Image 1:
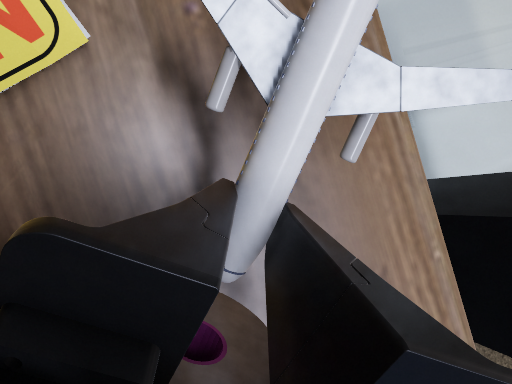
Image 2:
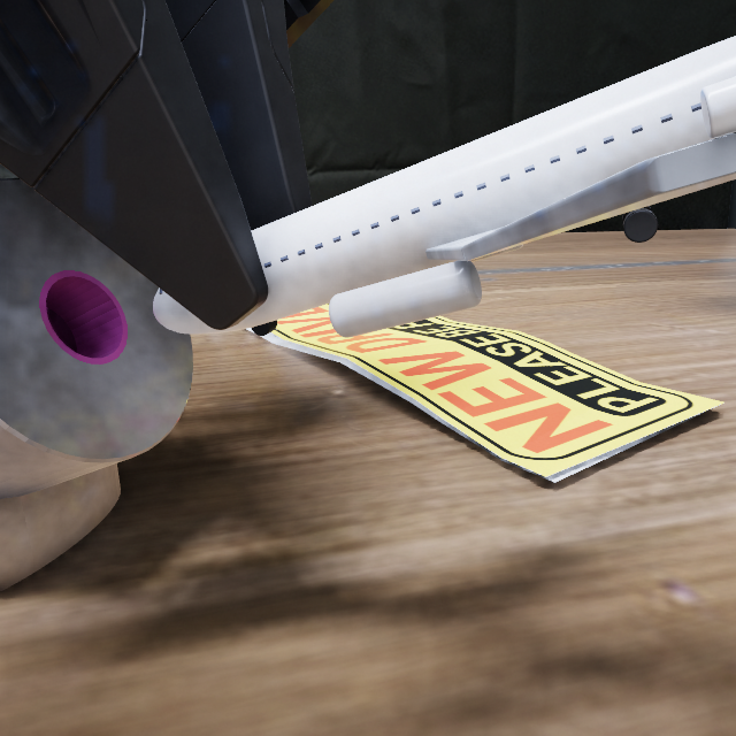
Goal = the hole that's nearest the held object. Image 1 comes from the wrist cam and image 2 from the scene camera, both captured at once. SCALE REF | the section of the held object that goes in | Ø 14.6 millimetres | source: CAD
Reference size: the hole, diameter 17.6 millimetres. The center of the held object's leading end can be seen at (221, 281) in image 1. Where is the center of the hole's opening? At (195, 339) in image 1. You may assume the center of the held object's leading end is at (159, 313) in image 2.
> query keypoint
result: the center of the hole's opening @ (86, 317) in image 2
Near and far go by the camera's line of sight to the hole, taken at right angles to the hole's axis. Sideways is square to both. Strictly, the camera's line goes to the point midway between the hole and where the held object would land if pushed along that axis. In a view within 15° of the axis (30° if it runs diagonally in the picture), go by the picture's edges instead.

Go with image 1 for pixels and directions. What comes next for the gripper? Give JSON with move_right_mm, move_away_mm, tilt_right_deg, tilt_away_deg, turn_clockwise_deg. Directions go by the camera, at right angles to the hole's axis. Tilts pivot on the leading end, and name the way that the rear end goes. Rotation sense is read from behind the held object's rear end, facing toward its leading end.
{"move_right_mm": -0.4, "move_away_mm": -6.1, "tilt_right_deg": -1, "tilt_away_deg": -6, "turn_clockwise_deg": 0}
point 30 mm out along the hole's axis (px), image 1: (229, 259)
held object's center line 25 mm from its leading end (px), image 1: (252, 208)
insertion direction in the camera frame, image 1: [-0.36, 0.87, 0.34]
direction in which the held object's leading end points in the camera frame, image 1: [-0.38, 0.89, 0.24]
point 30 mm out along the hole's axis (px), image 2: (195, 261)
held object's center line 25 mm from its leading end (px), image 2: (265, 277)
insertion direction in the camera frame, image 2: [-0.86, 0.31, 0.41]
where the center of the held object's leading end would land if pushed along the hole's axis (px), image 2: (93, 345)
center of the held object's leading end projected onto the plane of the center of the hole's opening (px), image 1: (201, 328)
